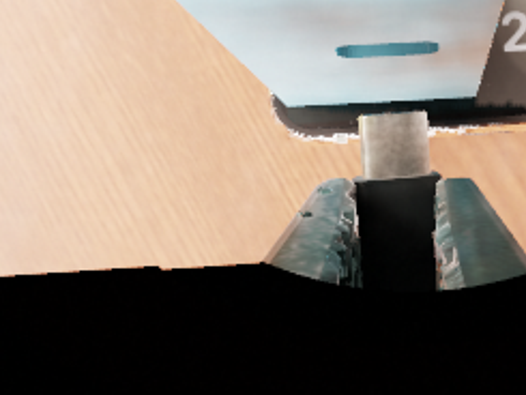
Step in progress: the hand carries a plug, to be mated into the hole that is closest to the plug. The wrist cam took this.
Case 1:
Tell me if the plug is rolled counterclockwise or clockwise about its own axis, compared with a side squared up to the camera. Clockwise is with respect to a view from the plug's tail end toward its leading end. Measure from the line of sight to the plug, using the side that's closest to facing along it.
Clockwise

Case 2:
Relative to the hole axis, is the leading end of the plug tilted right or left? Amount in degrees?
1° left

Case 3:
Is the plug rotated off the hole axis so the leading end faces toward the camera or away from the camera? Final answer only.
Toward

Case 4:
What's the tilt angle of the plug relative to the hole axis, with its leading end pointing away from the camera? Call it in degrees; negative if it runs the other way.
-12

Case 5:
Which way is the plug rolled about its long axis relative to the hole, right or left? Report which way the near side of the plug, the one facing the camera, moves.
Right

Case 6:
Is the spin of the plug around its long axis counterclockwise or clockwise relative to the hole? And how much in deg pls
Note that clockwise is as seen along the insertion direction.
10° clockwise

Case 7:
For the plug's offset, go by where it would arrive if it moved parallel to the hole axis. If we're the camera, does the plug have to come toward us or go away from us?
away from us

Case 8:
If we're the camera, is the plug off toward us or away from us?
toward us
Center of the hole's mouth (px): [387, 50]
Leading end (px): [392, 113]
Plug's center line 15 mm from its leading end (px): [400, 237]
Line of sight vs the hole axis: 78°
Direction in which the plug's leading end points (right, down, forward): [-0.06, -0.99, -0.15]
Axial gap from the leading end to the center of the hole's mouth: 8 mm
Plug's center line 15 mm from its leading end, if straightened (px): [398, 239]
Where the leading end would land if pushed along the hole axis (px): [389, 46]
